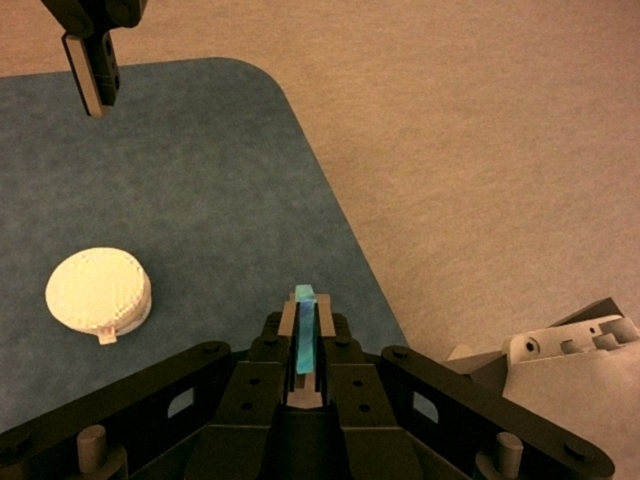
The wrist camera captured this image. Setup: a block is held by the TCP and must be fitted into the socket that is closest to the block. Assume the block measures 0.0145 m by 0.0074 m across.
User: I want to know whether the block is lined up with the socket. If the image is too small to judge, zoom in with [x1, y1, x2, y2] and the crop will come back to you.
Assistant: [210, 260, 390, 440]
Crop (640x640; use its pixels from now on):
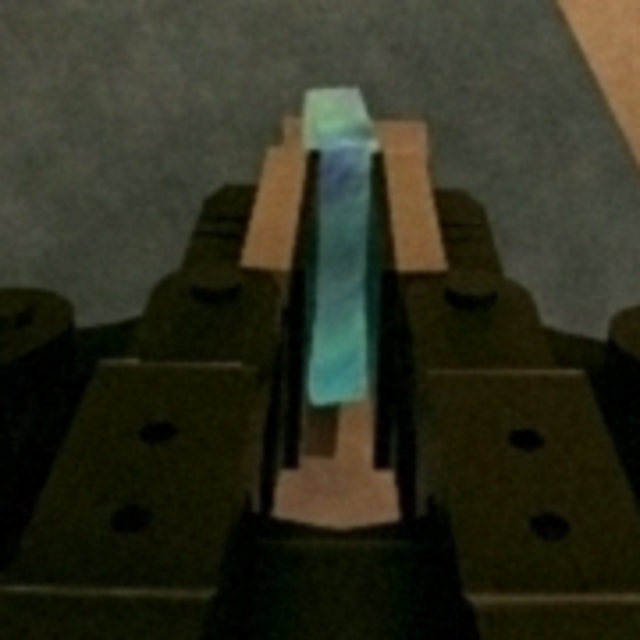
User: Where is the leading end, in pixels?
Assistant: (329, 366)
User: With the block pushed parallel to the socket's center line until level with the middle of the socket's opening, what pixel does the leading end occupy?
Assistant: (323, 440)
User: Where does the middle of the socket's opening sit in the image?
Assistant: (312, 414)
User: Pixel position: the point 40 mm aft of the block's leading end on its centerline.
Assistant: (340, 128)
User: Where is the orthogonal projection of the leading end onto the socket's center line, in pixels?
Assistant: (317, 342)
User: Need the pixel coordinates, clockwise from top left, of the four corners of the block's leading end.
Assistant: (296, 334), (345, 329), (364, 401), (311, 407)
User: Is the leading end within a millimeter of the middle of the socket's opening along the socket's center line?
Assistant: no
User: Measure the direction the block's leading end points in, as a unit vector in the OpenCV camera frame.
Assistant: [-0.05, 0.92, 0.39]
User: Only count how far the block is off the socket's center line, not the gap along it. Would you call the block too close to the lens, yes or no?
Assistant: Yes
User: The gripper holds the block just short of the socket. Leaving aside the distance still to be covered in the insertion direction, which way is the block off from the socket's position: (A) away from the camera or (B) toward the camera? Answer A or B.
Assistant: B
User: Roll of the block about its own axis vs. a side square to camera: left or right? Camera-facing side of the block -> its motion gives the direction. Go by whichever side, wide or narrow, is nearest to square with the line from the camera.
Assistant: right
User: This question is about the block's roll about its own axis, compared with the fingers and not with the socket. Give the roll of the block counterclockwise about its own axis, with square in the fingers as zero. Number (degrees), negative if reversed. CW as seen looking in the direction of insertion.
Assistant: 11
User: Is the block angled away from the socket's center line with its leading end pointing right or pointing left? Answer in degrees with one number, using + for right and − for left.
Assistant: 1
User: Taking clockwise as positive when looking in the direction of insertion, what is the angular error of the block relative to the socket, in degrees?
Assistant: -10°
